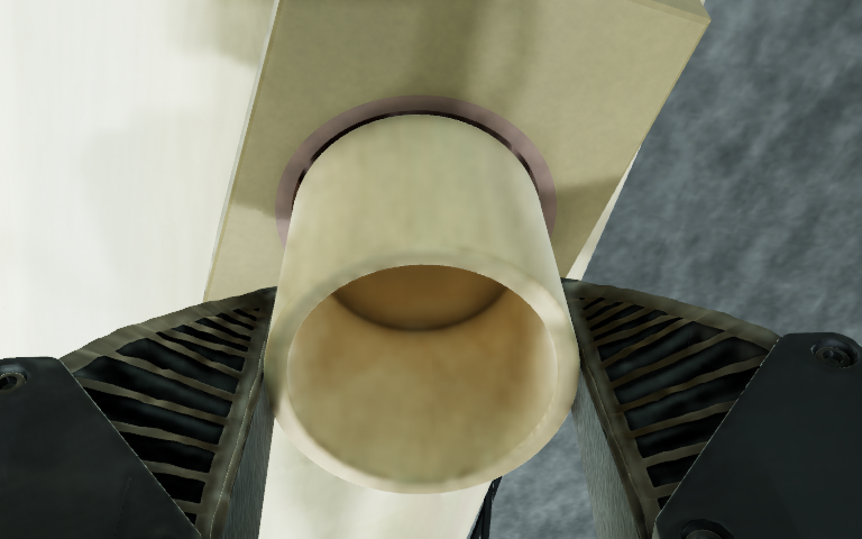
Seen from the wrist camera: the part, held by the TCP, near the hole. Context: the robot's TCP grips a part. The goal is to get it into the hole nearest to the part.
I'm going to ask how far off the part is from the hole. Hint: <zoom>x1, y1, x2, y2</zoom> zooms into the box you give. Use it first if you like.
<zoom>130, 19, 650, 539</zoom>
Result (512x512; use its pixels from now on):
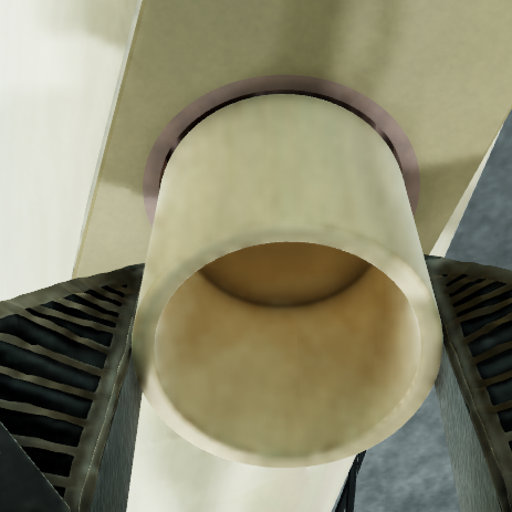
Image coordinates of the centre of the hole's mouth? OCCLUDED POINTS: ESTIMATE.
x=282, y=196
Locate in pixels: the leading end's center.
x=282, y=206
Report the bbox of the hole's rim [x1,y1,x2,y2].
[158, 90, 404, 285]
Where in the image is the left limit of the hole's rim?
x=159, y=201
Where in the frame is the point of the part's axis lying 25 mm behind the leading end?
x=284, y=264
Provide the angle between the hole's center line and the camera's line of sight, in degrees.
37
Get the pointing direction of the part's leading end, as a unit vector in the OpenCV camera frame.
[-0.03, -0.53, 0.85]
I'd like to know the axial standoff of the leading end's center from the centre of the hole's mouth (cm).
0.51
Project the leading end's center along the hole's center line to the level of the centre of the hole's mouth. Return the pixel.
x=282, y=193
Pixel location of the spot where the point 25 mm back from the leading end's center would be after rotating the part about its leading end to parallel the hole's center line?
x=286, y=278
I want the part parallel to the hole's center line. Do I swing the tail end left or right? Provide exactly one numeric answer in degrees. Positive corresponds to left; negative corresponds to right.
0
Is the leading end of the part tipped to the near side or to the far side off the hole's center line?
far side
